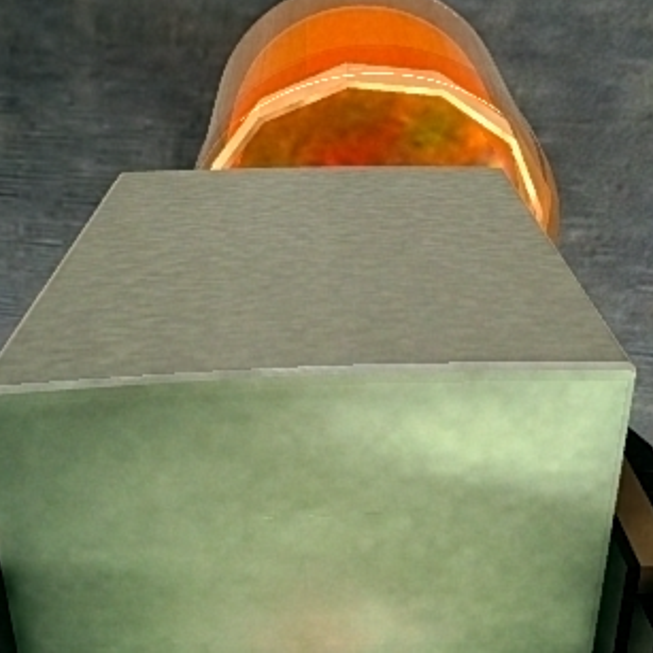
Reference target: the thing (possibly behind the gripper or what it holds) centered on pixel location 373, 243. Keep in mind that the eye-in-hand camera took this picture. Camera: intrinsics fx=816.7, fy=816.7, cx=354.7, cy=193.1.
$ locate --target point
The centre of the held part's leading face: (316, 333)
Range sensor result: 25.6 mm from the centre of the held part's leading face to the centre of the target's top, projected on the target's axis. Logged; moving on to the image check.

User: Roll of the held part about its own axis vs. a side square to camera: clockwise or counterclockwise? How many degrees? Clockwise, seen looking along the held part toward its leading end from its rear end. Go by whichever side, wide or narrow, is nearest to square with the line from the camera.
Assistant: Counterclockwise, 1°
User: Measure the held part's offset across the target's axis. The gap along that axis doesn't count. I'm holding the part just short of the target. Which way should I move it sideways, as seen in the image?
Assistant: Right.
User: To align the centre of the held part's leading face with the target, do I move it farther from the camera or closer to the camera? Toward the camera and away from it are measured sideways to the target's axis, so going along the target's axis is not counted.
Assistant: Closer
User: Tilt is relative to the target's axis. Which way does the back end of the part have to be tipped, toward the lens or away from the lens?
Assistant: Away from the lens
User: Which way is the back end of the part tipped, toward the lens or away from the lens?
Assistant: Toward the lens
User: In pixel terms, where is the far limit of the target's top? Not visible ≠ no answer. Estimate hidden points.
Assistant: (377, 383)
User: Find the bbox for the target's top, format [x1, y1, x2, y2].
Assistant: [183, 69, 561, 382]
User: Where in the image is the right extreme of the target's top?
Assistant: (561, 233)
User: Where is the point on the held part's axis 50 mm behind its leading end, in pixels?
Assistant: (316, 516)
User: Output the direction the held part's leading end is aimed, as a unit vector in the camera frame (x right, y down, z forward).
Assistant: [-0.04, -0.37, 0.93]
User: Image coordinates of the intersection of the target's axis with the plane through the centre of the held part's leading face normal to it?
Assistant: (381, 316)
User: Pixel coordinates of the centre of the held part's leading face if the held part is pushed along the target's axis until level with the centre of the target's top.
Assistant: (316, 259)
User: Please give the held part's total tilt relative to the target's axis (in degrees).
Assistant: 9°
